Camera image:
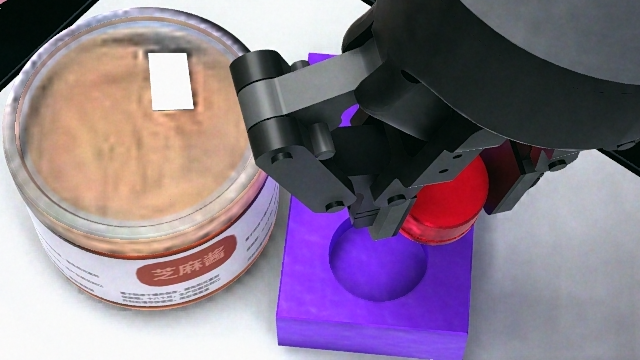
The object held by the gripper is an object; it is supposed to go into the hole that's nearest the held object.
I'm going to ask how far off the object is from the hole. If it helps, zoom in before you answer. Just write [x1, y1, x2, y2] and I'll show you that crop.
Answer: [280, 0, 620, 340]
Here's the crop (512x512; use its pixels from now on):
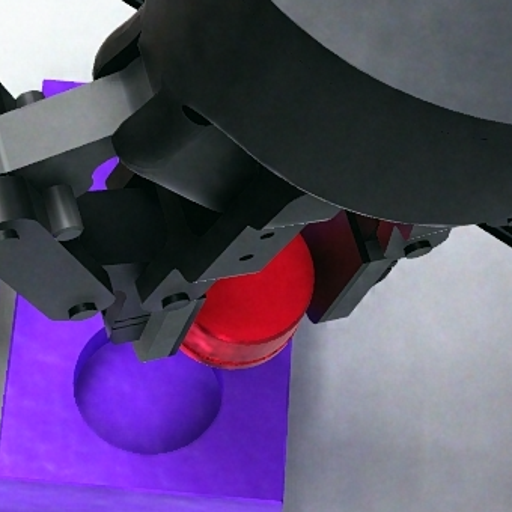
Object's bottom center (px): [227, 296]
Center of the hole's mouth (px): [148, 382]
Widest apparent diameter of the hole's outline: 151 px
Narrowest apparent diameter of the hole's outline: 140 px
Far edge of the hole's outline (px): [156, 314]
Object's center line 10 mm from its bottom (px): [237, 279]
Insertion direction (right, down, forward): [0.00, 0.48, 0.88]
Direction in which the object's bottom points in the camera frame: [-0.12, 0.35, 0.93]
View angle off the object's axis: 23°
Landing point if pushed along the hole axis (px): [216, 376]
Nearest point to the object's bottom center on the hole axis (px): [154, 303]
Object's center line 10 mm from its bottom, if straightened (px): [231, 272]
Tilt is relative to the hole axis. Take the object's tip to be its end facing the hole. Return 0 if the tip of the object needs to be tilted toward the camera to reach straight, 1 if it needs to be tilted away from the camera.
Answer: 0
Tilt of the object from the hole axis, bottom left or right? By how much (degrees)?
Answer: Left, 8°
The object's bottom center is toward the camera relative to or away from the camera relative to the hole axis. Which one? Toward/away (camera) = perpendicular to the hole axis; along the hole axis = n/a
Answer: Away
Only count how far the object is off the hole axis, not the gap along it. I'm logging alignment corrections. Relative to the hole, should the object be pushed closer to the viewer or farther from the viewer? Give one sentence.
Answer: It should be pushed closer to the viewer.
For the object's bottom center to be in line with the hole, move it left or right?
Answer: Left
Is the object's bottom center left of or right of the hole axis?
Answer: Right
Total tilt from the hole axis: 11°
